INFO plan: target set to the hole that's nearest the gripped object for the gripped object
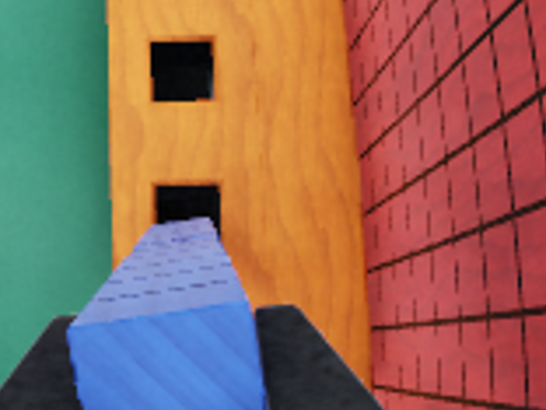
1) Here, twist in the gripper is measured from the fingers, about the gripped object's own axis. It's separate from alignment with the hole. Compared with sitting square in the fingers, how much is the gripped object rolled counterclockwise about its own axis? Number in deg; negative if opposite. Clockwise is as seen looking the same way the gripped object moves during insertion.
6
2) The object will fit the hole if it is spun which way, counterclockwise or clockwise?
clockwise
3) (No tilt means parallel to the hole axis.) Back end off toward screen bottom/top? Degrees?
Toward screen bottom, 11°
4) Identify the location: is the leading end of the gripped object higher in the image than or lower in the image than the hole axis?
Lower
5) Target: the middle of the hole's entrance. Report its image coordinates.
[188, 216]
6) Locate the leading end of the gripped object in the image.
[184, 251]
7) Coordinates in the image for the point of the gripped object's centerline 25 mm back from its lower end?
[183, 262]
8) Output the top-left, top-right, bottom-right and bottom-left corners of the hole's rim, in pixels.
[152, 183], [221, 180], [224, 249], [154, 252]
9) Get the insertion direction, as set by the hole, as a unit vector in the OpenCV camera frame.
[0.00, 0.28, 0.96]
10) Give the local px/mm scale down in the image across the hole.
4.2
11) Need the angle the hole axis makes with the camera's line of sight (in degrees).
8
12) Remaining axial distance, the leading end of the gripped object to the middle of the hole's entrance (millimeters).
Can't tell exactly from nearly end-on: probably 0 to 17 mm. A look from the side would help.
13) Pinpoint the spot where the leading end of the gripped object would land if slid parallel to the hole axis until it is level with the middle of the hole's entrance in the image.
[183, 253]
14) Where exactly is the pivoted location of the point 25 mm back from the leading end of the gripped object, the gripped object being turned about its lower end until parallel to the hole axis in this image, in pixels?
[187, 239]
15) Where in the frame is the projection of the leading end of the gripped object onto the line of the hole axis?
[189, 213]
